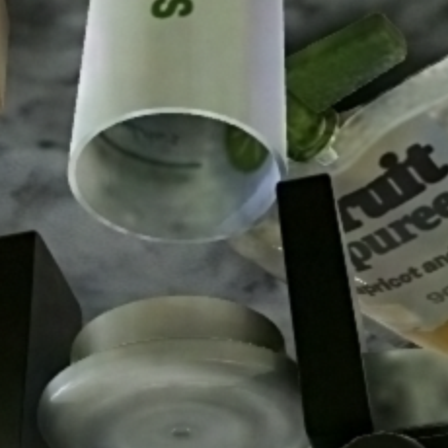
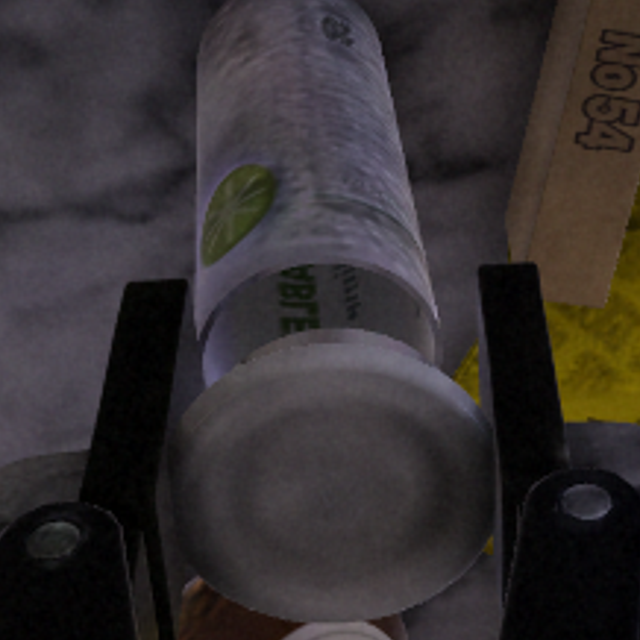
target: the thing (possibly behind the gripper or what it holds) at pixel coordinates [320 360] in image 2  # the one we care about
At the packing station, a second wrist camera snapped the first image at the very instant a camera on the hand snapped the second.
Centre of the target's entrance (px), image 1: (177, 180)
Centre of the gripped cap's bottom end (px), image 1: (178, 354)
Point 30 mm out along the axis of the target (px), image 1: (167, 377)
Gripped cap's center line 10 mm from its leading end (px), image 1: (181, 426)
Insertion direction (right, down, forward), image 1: [0.05, -0.78, 0.62]
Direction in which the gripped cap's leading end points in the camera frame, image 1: [-0.02, -0.77, 0.63]
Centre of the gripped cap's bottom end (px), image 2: (334, 432)
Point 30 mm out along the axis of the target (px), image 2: (335, 527)
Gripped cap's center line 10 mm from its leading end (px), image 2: (333, 494)
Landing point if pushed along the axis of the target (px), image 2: (322, 312)
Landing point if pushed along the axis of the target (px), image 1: (184, 210)

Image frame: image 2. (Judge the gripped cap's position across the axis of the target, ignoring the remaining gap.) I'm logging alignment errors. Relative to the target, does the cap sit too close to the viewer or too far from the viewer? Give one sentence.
It sits too close to the viewer.

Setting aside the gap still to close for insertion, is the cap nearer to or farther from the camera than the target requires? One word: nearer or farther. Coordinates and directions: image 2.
nearer

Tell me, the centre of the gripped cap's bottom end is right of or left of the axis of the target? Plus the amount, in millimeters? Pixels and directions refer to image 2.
1 mm right

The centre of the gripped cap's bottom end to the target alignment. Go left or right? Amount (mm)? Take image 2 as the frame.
1 mm left
